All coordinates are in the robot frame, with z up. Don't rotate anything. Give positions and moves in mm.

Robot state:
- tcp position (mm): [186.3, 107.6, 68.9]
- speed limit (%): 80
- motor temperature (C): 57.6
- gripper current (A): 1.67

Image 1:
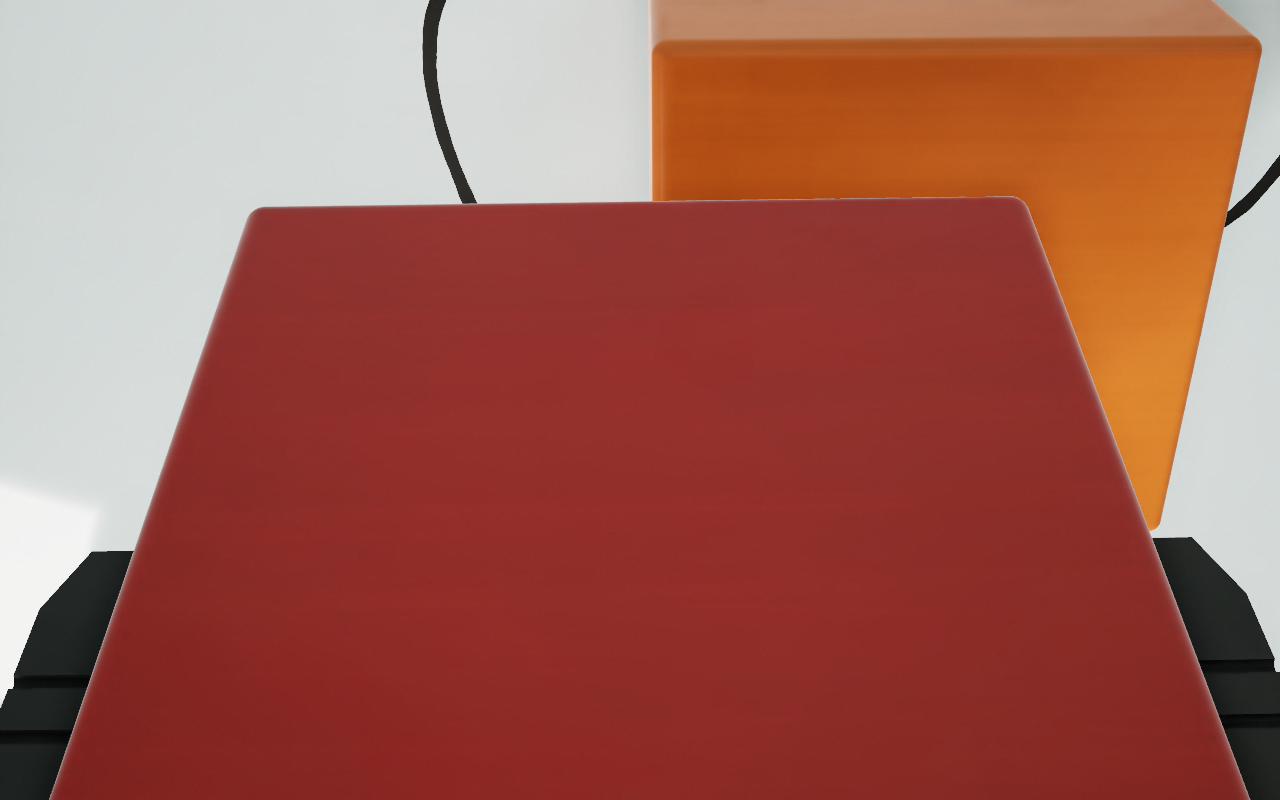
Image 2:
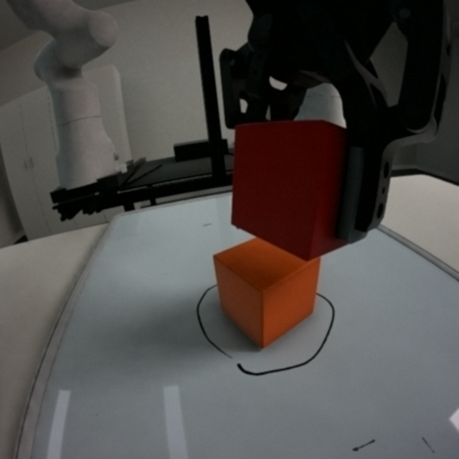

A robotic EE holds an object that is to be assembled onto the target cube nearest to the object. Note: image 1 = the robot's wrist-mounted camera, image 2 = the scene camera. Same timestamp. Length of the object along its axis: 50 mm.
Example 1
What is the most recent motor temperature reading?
57.6 C

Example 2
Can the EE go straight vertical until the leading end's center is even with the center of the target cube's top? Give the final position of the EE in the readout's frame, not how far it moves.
[186.3, 107.6, 43.8]
